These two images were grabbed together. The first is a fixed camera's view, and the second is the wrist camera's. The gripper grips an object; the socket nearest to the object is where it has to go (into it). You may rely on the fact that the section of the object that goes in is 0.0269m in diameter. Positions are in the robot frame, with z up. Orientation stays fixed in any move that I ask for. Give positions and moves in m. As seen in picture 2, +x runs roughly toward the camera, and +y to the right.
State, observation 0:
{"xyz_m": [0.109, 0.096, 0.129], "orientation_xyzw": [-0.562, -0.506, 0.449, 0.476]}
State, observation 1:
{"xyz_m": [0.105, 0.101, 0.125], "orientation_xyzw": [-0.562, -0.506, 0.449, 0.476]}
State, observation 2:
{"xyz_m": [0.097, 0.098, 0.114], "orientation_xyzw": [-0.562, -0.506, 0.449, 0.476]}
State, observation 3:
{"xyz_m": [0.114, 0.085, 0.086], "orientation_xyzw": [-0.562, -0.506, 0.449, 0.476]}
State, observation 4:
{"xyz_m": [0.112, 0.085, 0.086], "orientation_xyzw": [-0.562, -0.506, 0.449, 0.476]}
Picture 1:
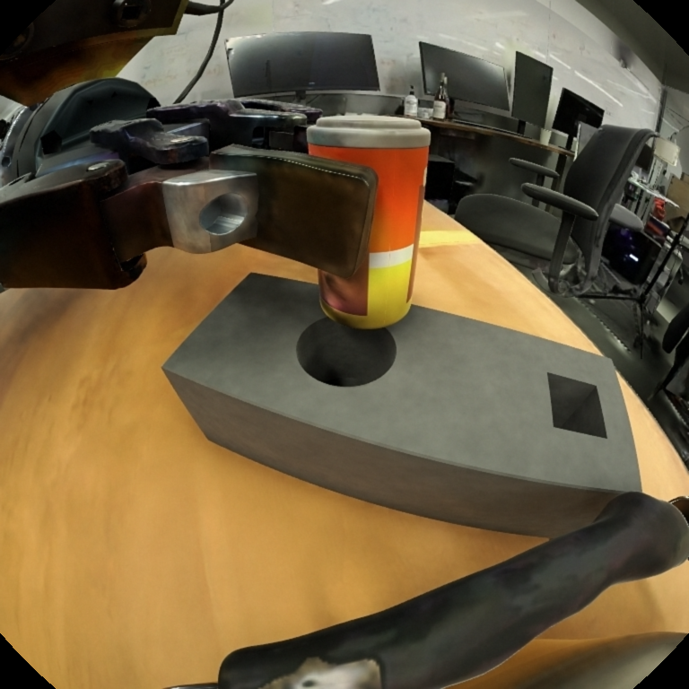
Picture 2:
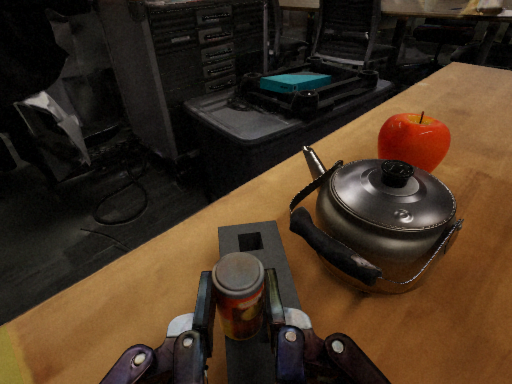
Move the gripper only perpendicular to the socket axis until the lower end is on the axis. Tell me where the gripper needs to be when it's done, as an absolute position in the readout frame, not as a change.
[0.113, 0.100, 0.086]
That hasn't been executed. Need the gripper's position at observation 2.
[0.097, 0.098, 0.114]
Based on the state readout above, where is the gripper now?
[0.112, 0.085, 0.086]
